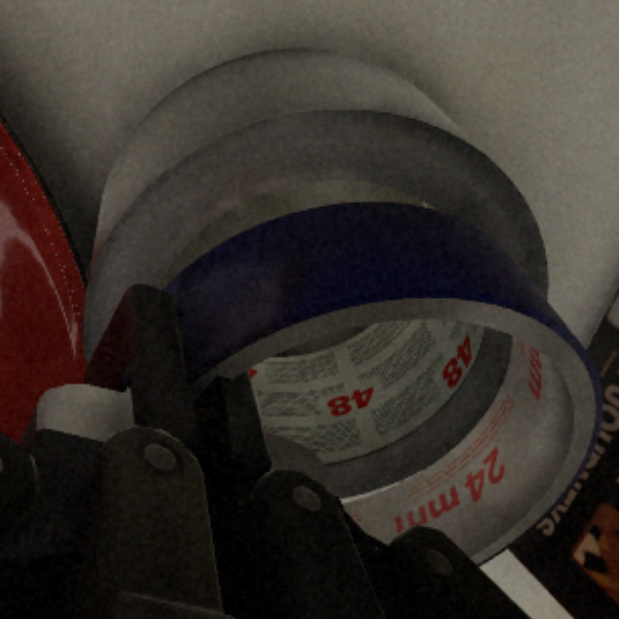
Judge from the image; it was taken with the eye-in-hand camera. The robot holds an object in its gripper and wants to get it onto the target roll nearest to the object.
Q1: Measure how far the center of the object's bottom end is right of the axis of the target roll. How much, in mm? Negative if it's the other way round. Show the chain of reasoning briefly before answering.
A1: Leading end at (330, 393), target roll at (320, 344)
Gap along the axis ≈ 17.2 mm
Pushed straight on, it lands at (315, 345)
Its miss has a component of 4.6 px left
Scale that way ≈ 4.5 px/mm
Offset = 4.6 / 4.5 = 1.0 mm
Answer: -1.0
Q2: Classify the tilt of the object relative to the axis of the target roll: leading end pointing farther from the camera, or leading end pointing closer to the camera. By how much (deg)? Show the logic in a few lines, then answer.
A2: If it were straight, the object would be seen about 40° from end-on
It's seen about 47° from end-on
Its back end leans 47 - 40 = 7° farther from the camera, so its leading end points closer to the camera
Answer: 7 deg closer
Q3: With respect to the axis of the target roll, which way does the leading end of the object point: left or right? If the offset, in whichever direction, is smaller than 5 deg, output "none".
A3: none
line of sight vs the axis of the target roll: 36 deg
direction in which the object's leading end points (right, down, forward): [-0.17, -0.66, 0.74]
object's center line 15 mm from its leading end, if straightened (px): (345, 443)
